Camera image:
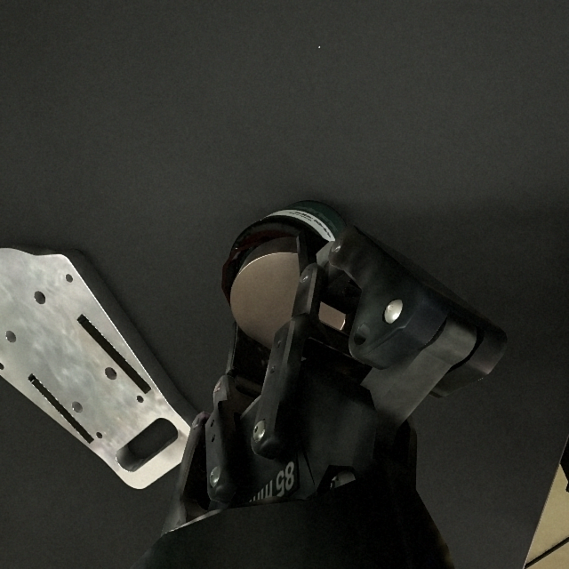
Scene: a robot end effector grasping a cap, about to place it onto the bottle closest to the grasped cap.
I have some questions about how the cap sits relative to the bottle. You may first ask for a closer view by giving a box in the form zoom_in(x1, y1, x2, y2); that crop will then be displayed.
zoom_in(150, 130, 450, 430)
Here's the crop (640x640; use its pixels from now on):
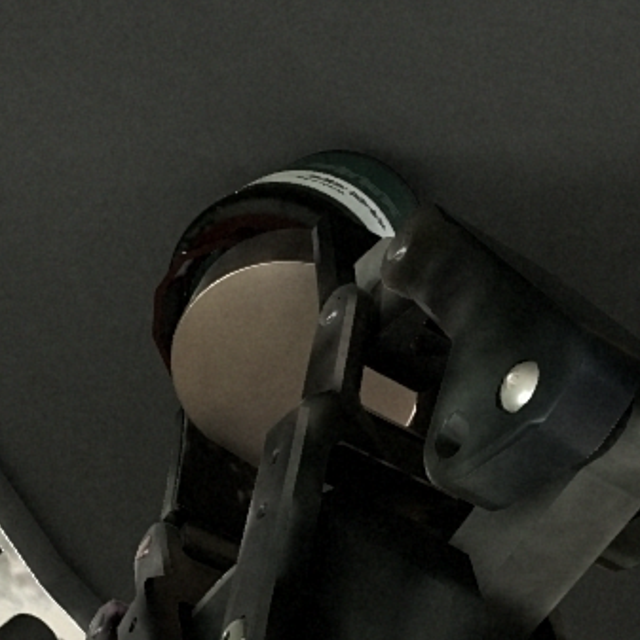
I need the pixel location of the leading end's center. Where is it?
(304, 337)
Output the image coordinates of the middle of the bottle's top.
(238, 332)
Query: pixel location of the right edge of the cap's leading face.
(422, 340)
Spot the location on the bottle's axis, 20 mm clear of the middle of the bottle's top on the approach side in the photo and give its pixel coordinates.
(208, 359)
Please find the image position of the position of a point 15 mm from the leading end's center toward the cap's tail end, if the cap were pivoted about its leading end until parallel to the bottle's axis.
(285, 359)
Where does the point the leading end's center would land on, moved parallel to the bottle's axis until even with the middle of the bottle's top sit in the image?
(317, 321)
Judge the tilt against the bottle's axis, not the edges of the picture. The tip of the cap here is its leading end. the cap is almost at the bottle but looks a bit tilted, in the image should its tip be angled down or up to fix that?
its tip should be angled down.
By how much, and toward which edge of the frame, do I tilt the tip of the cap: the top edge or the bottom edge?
9° toward the bottom edge
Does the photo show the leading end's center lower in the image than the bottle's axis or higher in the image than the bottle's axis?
Higher
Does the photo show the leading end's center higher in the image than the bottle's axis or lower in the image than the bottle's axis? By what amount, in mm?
Higher, 5.0 mm
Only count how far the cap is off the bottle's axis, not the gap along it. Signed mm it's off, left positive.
-20.8 mm
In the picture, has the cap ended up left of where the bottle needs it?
No
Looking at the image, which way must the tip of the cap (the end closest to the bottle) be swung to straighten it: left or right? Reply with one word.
right
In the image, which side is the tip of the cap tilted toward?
Left
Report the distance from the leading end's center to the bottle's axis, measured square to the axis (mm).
21.4 mm
